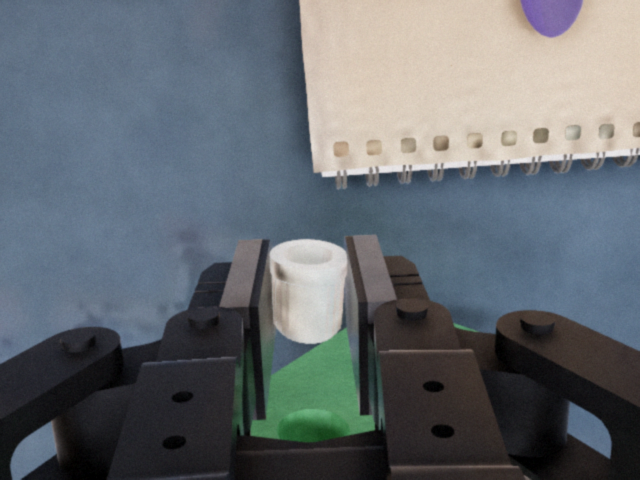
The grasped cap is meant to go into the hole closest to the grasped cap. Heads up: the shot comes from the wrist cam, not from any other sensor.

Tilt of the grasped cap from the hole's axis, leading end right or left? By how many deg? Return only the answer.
1 deg left
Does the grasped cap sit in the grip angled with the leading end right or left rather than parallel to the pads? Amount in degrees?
4 deg left
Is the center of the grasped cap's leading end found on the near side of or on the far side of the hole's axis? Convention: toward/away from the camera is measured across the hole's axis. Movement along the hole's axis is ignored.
far side
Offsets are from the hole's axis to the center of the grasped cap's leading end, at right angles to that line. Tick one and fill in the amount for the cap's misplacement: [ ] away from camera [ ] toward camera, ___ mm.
Away from camera, 2.4 mm
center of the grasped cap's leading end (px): (307, 330)
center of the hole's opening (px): (313, 430)
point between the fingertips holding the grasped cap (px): (309, 292)
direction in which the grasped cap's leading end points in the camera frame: [-0.03, 0.93, 0.38]
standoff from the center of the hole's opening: 23.8 mm
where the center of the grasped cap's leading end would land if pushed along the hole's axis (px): (306, 423)
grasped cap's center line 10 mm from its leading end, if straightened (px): (308, 288)
